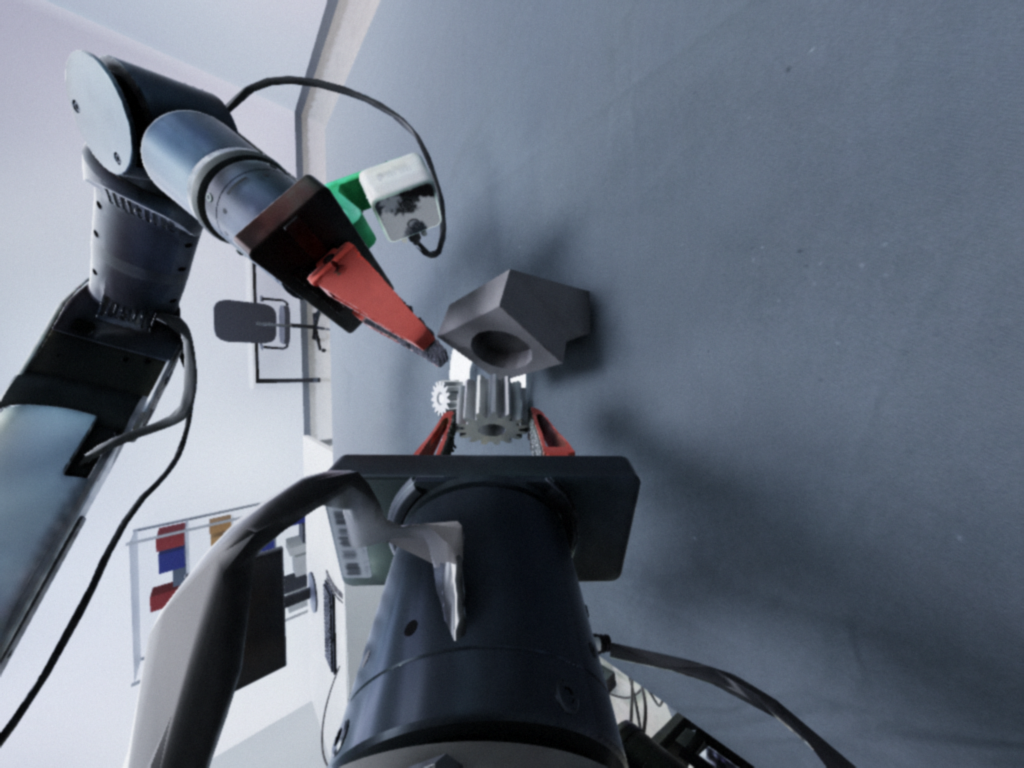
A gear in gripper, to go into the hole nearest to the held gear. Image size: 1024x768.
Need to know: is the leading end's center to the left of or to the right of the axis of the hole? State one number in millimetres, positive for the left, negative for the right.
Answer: -1
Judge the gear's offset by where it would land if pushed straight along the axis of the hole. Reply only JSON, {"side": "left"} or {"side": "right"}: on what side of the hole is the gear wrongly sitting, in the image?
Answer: {"side": "right"}
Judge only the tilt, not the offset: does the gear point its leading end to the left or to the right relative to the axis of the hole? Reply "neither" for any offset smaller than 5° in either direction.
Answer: left
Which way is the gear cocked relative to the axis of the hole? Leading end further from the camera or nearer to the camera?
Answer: further
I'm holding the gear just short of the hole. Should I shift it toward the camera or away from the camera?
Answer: I should shift it away from the camera.
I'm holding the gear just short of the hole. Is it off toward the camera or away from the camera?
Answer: It's off toward the camera.
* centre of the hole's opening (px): (501, 351)
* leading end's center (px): (492, 393)
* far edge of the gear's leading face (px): (488, 409)
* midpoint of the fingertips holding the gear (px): (492, 411)
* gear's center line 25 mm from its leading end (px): (491, 430)
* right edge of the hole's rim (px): (531, 359)
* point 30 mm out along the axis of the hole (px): (491, 387)
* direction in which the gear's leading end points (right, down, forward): [-0.02, -0.83, 0.55]
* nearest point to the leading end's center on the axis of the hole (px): (487, 401)
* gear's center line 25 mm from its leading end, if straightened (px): (482, 430)
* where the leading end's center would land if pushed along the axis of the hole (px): (506, 340)
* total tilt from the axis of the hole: 13°
